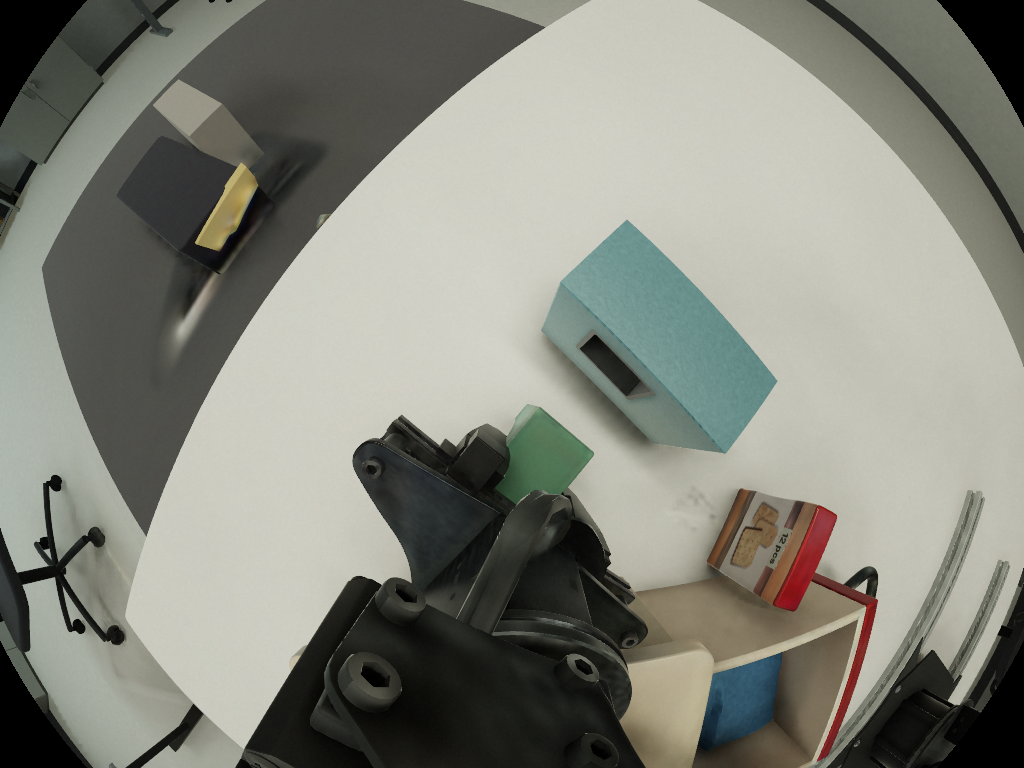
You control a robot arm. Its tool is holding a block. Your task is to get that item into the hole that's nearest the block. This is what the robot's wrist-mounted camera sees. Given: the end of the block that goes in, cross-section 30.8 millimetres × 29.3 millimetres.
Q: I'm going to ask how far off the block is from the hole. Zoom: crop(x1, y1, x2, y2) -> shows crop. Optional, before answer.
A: crop(480, 260, 750, 530)
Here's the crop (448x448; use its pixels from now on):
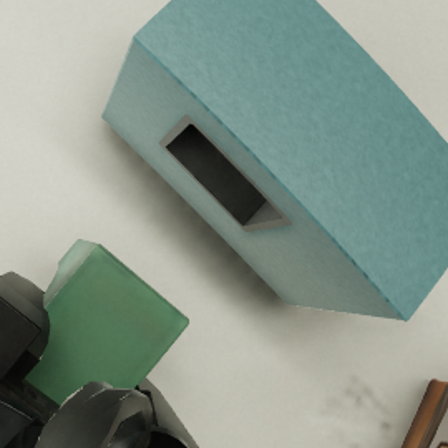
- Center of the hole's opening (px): (219, 179)
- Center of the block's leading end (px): (131, 276)
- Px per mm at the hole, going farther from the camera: 1.1
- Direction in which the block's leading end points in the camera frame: [0.64, -0.77, 0.08]
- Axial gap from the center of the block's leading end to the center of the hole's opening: 34.8 mm
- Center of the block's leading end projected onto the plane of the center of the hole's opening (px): (225, 178)
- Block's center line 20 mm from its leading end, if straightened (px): (75, 333)
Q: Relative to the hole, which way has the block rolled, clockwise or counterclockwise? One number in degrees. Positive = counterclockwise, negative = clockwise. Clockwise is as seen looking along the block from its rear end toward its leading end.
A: -7
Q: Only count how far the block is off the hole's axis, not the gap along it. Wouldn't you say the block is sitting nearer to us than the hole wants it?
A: Yes
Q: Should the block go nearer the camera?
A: No
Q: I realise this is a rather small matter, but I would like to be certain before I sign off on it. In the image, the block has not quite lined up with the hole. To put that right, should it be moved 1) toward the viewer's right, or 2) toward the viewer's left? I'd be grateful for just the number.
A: 2
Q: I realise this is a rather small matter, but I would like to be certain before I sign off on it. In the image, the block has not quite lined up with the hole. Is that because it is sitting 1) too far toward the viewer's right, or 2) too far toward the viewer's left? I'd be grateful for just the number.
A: 1
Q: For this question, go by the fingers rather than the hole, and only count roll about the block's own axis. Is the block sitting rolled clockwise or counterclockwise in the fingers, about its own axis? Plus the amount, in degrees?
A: 0°
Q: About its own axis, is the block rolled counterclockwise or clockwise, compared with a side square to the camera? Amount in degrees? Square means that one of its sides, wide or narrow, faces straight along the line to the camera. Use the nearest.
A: 14° clockwise
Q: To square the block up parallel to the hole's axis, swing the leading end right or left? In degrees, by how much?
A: 5° right
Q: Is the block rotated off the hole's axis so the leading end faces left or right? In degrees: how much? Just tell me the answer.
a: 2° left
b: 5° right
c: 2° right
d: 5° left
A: d
